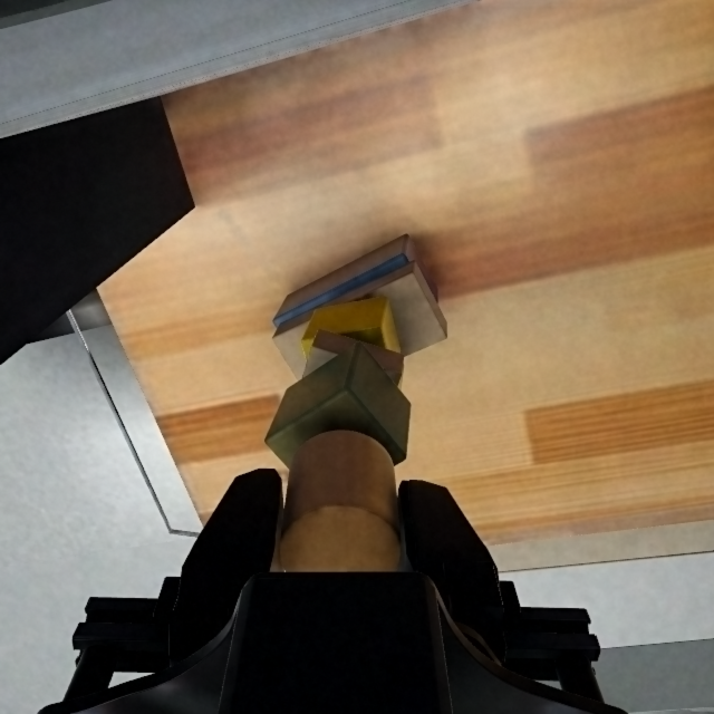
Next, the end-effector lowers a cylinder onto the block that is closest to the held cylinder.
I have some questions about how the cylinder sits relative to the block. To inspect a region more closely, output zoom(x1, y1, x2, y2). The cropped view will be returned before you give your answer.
zoom(200, 290, 470, 560)
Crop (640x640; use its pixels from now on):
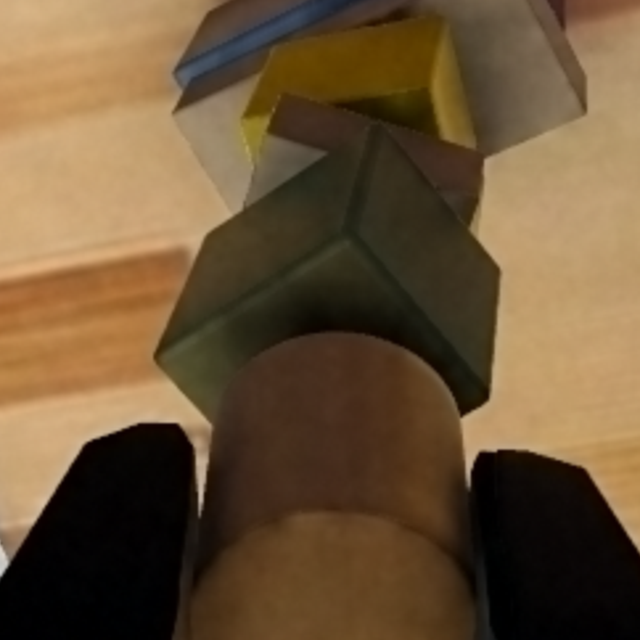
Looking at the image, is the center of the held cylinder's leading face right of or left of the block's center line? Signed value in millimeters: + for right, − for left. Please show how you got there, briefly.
Leading end at (337, 435), block at (319, 381)
Gap along the axis ≈ 7.0 mm
Pushed straight on, it lands at (345, 399)
Its miss has a component of 29.8 px right
Scale that way ≈ 8.66 px/mm
Offset = 29.8 / 8.66 = 3.4 mm
So: +3.4
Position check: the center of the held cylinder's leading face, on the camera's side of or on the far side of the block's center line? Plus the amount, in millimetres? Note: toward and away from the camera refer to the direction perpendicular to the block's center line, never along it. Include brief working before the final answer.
Leading end at (337, 435), block at (319, 381)
Gap along the axis ≈ 7.0 mm
Pushed straight on, it lands at (345, 399)
Its miss has a component of 11.3 px away from the camera
Scale that way ≈ 7.19 px/mm
Offset = 11.3 / 7.19 = 1.6 mm
So: 1.6 mm to the far side
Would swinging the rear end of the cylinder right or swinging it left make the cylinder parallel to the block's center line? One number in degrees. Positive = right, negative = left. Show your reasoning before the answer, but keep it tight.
Leading end at (337, 435)
30 mm back along its center line: (333, 621)
If it were straight, that would be at (295, 617)
The difference has a component of 38.0 px right
At about 10.45 px/mm, that's 38.0 / 10.45 = 3.6 mm
Its rear end leans asin(3.6 / 30) = 7° that way, so its leading end points left
So: -7
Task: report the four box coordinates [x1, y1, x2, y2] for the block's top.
[145, 230, 495, 519]
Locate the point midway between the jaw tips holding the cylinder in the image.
(335, 514)
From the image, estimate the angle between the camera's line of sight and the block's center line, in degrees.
35
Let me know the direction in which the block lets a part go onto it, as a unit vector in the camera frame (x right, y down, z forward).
[0.11, -0.43, 0.89]
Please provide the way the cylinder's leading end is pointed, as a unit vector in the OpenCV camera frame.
[-0.01, -0.45, 0.89]
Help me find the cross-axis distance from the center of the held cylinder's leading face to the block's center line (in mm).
3.8
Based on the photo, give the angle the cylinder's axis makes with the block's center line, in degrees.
7
